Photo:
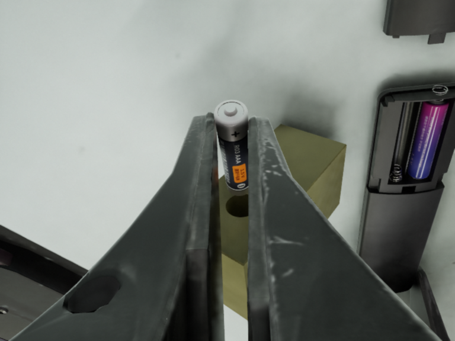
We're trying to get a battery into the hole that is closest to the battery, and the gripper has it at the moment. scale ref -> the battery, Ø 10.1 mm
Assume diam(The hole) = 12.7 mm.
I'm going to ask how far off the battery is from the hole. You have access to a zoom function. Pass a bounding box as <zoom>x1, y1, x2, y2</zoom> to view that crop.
<zoom>140, 80, 320, 260</zoom>
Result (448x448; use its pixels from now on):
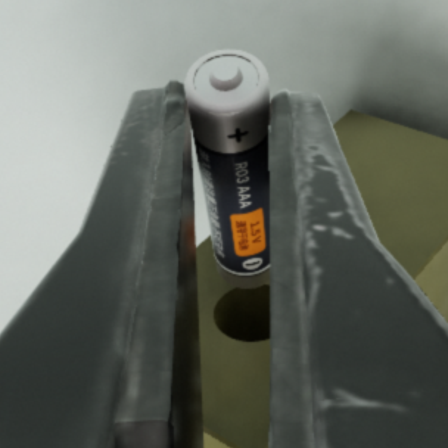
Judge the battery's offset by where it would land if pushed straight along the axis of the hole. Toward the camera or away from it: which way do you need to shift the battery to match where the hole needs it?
Toward
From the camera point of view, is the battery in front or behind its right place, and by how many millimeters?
Behind, 6 mm
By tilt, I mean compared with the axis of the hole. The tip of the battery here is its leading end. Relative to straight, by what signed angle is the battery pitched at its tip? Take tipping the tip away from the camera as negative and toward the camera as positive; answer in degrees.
-17°
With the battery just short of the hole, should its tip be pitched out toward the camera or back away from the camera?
Out toward the camera
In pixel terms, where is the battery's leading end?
[248, 262]
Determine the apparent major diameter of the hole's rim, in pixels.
81
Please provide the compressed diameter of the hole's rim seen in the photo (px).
58
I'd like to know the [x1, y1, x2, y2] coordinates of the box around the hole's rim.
[213, 283, 294, 341]
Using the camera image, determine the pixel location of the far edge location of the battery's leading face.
[245, 235]
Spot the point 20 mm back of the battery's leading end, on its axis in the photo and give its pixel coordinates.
[239, 188]
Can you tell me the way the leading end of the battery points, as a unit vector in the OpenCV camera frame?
[0.09, 0.54, 0.83]
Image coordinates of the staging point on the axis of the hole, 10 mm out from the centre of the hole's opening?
[248, 264]
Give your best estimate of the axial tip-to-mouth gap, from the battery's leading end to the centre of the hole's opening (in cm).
0.5
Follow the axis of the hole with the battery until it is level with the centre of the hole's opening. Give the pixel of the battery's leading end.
[251, 286]
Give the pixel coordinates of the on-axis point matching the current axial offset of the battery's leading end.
[251, 287]
